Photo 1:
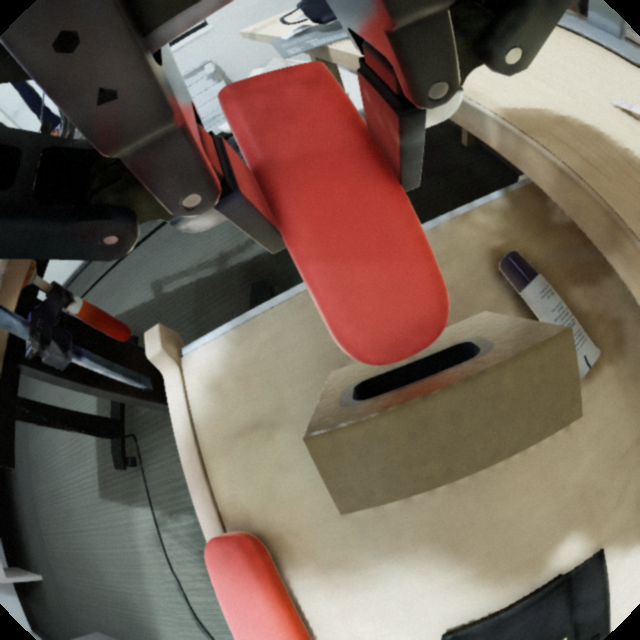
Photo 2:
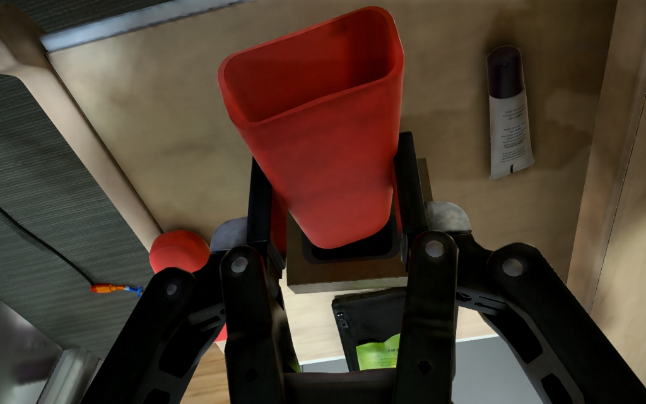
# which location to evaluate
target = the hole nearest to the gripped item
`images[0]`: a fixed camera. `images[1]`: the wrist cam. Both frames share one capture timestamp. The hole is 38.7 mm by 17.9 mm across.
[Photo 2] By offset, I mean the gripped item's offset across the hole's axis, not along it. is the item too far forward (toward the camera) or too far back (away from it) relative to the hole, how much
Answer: too far back, 3.6 mm
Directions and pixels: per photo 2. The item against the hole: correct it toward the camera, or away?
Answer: toward the camera
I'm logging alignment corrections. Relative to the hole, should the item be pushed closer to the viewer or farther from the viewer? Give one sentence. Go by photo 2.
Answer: It should be pushed closer to the viewer.
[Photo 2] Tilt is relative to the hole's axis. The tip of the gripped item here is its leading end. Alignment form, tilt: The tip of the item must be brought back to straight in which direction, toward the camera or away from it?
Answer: The tip must be brought back 3° away from the camera.
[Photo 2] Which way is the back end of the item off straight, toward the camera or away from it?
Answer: Away from the camera, by 3°.
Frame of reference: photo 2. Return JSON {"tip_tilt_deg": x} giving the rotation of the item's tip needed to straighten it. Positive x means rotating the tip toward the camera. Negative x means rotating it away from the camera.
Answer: {"tip_tilt_deg": -3}
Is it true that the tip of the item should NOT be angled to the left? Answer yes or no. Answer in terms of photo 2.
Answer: no
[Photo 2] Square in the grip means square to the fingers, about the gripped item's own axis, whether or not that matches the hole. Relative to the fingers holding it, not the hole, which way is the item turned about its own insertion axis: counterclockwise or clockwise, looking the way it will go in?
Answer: Counterclockwise
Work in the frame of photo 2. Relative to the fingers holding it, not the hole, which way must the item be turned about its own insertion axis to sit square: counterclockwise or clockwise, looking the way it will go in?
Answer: Clockwise
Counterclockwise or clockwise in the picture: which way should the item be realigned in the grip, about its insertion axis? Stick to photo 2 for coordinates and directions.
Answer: clockwise
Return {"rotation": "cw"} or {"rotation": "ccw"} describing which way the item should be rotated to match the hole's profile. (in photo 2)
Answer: {"rotation": "cw"}
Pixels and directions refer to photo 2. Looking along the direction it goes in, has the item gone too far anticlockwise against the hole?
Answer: Yes
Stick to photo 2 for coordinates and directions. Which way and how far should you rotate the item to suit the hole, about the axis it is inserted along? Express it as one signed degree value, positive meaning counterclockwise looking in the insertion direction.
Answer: -15°
